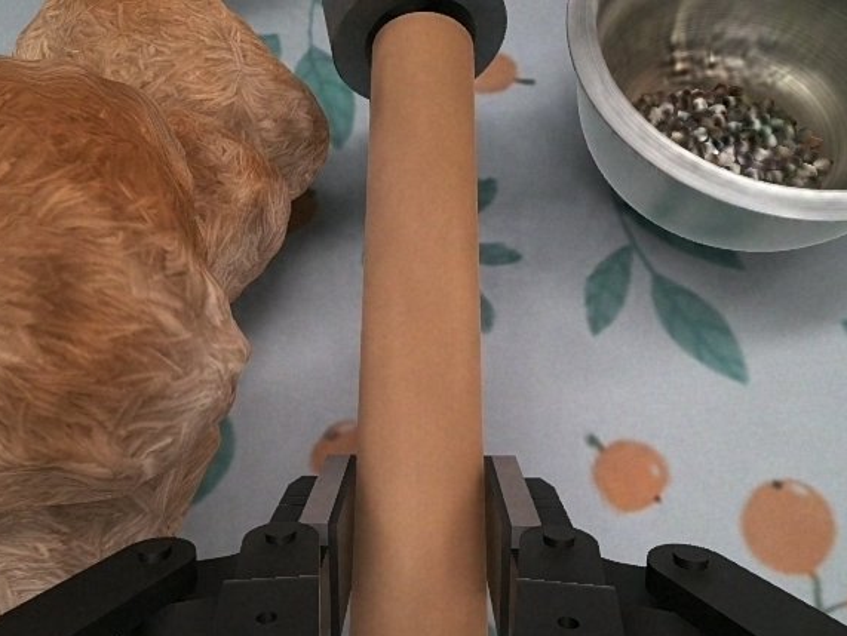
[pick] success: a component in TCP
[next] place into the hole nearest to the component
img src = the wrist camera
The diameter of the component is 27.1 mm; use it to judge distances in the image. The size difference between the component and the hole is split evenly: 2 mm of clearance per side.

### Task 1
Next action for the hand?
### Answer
Tilt the component's back end 11.5° right, pivoting on its leading end. Shift the component 2.7 mm farther from the camera. Then guide it straight in.
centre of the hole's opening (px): [420, 44]
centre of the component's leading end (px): [422, 49]
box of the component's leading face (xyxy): [372, 8, 473, 85]
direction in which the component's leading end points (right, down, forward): [0.02, -0.93, 0.36]
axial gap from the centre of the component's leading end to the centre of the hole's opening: 4.6 mm
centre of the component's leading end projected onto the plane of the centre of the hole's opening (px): [419, 36]
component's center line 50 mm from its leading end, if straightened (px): [462, 205]
